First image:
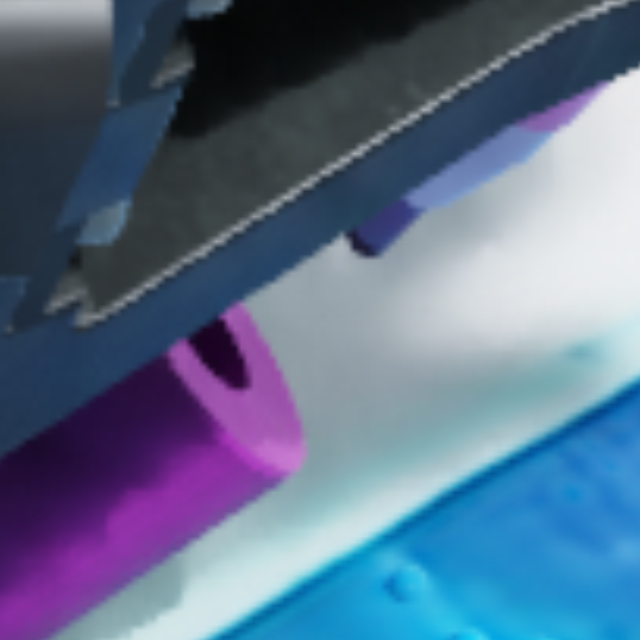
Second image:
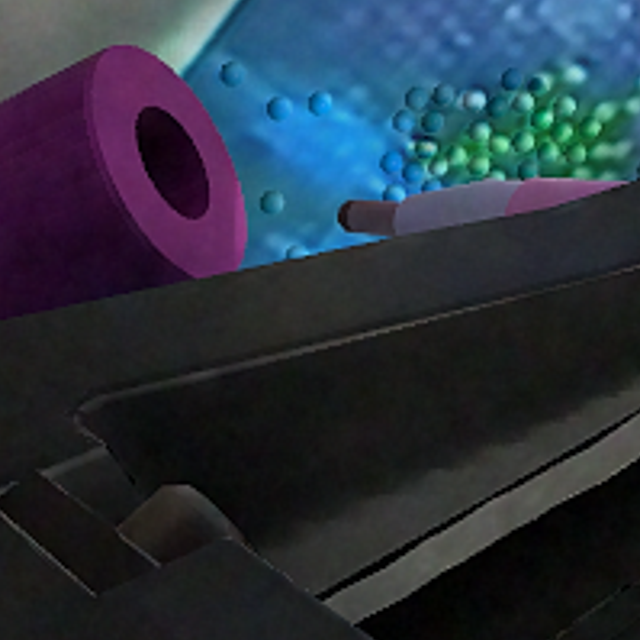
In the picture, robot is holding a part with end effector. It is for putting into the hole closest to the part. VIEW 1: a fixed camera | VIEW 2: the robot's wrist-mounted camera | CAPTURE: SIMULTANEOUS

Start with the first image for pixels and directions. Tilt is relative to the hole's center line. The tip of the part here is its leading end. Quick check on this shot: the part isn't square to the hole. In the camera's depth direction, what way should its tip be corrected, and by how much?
Toward the camera, 29°
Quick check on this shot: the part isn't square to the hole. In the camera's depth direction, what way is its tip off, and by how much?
Away from the camera, 29°
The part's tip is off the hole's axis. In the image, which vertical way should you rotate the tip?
Up
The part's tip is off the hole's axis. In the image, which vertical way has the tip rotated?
Down
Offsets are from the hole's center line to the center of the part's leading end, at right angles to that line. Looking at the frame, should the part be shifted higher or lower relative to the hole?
Higher
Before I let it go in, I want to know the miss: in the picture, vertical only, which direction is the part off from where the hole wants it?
Down
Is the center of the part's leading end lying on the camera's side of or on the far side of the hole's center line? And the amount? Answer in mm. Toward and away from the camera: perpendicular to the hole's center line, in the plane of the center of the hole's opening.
Camera's side, 9 mm
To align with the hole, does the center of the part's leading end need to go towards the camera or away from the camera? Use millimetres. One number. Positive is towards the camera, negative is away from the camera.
-9
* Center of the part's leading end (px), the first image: [362, 241]
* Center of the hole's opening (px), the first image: [196, 318]
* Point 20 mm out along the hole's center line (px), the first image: [488, 121]
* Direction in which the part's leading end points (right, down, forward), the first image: [-0.53, 0.53, 0.65]
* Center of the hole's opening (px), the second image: [173, 162]
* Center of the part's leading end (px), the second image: [346, 215]
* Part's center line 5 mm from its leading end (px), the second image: [398, 219]
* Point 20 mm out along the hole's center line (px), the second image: [392, 58]
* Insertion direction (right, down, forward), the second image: [-0.87, 0.36, 0.34]
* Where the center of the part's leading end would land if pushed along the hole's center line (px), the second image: [207, 276]
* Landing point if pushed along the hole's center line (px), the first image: [175, 367]
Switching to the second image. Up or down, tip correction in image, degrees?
Down 20°
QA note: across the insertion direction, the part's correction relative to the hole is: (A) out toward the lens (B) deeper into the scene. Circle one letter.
B
